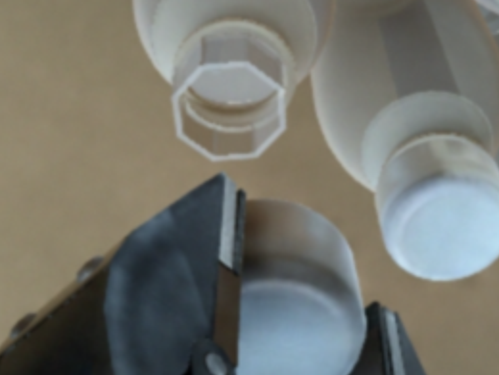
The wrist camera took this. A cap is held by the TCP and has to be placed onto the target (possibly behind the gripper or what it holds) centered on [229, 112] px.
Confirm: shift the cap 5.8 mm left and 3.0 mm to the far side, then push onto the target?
No. Swing the cap's rear end 3 degrees left, pivoting on its leading end. Then make that move, and guide it straight on.
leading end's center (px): x=260, y=275
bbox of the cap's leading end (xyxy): [167, 197, 353, 346]
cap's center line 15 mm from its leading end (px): x=266, y=332
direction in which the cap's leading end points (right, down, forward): [-0.06, -0.55, 0.83]
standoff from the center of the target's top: 61.8 mm
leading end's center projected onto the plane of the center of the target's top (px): x=254, y=100
